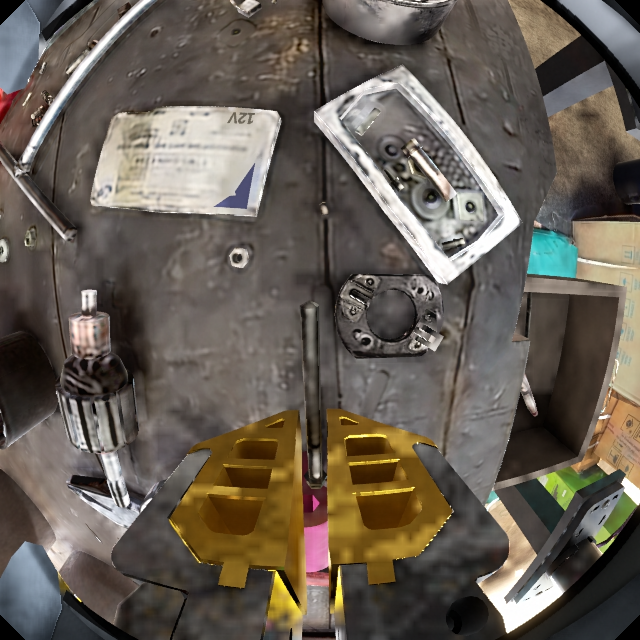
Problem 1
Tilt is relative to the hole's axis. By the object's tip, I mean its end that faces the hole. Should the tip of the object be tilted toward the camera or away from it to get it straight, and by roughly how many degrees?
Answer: Toward the camera, 9.6°

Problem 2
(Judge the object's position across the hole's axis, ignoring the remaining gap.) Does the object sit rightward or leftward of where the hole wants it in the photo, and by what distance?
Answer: Rightward, 4.5 mm

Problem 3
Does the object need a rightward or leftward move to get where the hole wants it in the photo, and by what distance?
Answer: Leftward, 4.5 mm

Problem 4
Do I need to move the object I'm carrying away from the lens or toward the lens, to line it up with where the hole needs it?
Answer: I need to move it toward the lens.
